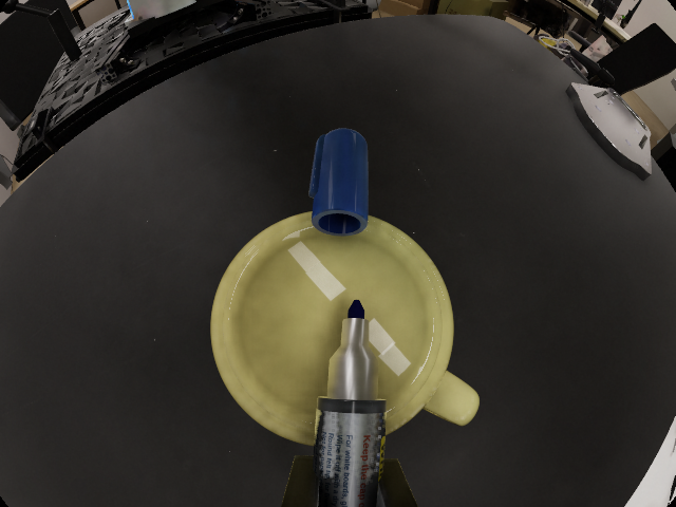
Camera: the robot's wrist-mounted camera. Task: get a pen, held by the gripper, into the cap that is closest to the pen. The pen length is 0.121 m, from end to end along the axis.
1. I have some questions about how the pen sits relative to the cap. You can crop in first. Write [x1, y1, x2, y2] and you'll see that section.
[230, 170, 490, 430]
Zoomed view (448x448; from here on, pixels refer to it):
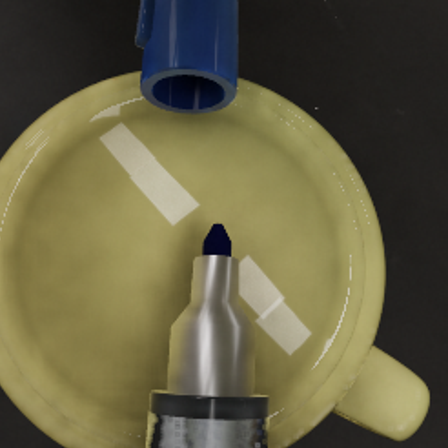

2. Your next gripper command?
Swing the pen's rear end 5 deg away from the camera, pivoting on its leading end. Shift the pen 6 mm left. Then push it straight in.

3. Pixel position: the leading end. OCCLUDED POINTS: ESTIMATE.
(218, 223)

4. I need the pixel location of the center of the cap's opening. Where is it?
(188, 93)

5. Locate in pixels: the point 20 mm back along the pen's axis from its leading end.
(212, 346)

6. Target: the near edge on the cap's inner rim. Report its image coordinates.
(187, 74)

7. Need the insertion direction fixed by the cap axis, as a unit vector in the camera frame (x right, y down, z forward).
[0.05, -0.92, 0.38]

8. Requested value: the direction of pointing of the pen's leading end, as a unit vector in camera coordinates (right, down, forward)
[0.06, -0.89, 0.45]

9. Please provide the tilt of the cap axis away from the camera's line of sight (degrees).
62

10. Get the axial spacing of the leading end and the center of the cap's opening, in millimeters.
23

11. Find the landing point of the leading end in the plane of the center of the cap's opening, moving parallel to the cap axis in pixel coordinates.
(222, 95)

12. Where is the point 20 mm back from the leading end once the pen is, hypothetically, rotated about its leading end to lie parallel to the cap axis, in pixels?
(212, 346)

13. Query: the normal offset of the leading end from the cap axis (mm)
6
